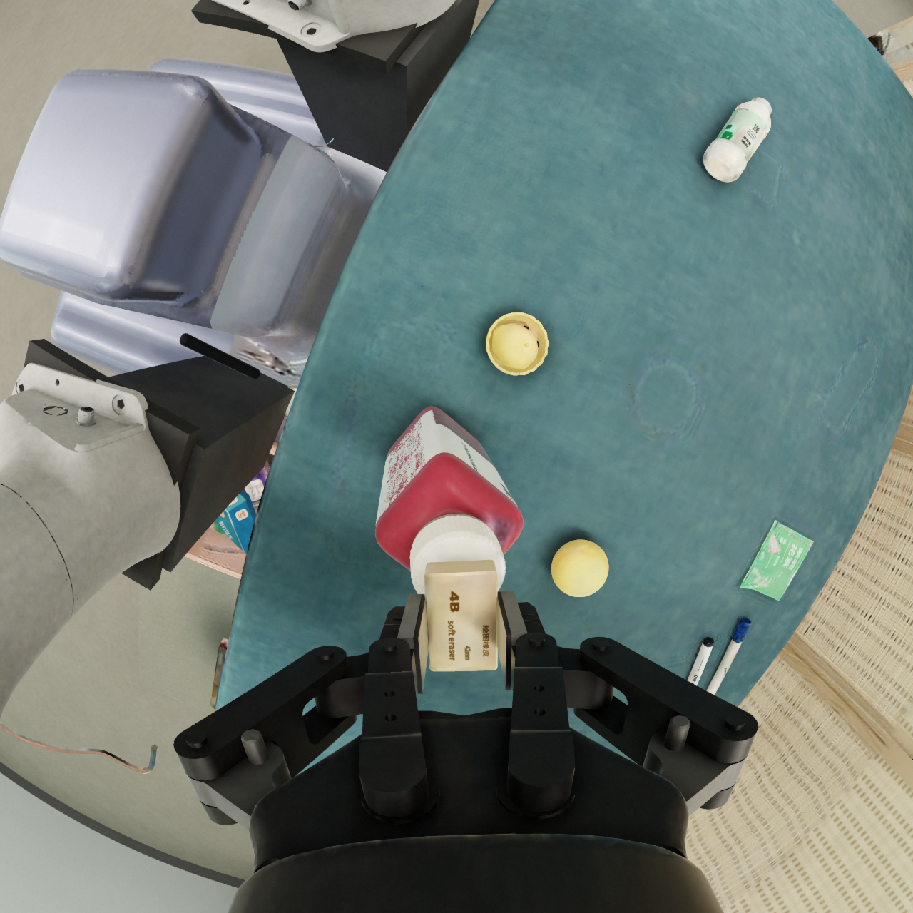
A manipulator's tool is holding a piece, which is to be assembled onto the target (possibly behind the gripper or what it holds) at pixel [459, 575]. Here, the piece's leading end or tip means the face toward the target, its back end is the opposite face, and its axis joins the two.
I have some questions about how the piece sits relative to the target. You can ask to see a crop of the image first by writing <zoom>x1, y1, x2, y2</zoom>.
<zoom>360, 450, 570, 660</zoom>
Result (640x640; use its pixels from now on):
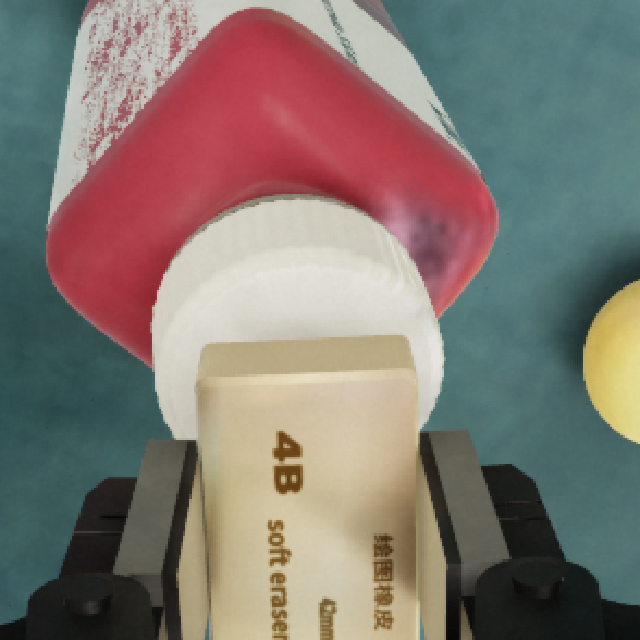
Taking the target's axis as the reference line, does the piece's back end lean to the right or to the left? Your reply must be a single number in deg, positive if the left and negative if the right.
4
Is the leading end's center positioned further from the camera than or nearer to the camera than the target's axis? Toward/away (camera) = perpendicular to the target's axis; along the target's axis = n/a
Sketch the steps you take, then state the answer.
Leading end at (310, 490), target at (302, 381)
Gap along the axis ≈ 11.0 mm
Pushed straight on, it lands at (301, 444)
Its miss has a component of 61.0 px further from the camera
Scale that way ≈ 6.01 px/mm
Offset = 61.0 / 6.01 = 10.1 mm
So: further
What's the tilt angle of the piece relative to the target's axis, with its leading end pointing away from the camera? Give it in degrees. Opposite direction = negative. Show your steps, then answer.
If it were straight, the piece would be seen about 37° from end-on
It's seen about 27° from end-on
Its back end leans 37 - 27 = 10° nearer to the camera, so its leading end points further from the camera
So: 10
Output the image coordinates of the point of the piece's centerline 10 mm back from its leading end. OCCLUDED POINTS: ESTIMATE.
(310, 526)
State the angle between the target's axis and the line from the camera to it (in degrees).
33 degrees
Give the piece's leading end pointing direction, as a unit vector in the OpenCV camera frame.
[0.00, -0.12, 0.99]
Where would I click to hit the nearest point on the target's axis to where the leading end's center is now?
(311, 426)
